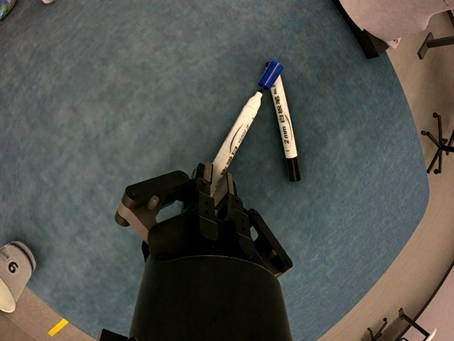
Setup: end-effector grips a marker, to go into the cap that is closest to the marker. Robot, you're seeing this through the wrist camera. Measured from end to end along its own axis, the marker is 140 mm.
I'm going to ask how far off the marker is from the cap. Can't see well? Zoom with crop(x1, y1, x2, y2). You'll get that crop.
crop(220, 50, 320, 150)
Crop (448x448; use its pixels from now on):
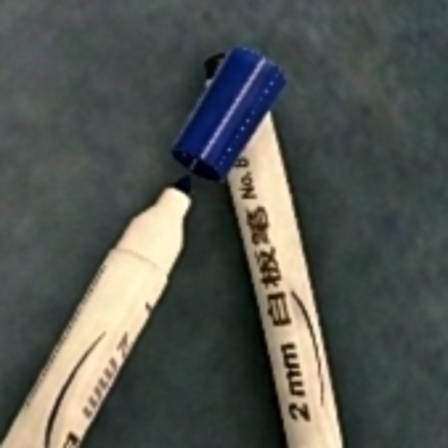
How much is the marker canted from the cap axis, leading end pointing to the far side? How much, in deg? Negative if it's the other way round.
12
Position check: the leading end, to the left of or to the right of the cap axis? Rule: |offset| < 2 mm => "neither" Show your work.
Leading end at (188, 177), cap at (196, 165)
Gap along the axis ≈ 4.0 mm
Pushed straight in, it lands at (196, 163)
Its miss has a component of 1.3 px left
Scale that way ≈ 4.24 px/mm
Offset = 1.3 / 4.24 = 0.3 mm
=> neither
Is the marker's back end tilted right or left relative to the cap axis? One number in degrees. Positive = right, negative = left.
2
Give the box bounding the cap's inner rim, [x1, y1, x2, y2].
[172, 150, 220, 181]
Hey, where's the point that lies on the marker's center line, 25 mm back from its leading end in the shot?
(140, 262)
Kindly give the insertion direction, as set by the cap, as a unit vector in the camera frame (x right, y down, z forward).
[0.51, -0.85, -0.15]
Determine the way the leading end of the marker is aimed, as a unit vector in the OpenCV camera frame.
[0.48, -0.88, 0.06]
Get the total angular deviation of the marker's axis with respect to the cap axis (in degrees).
12
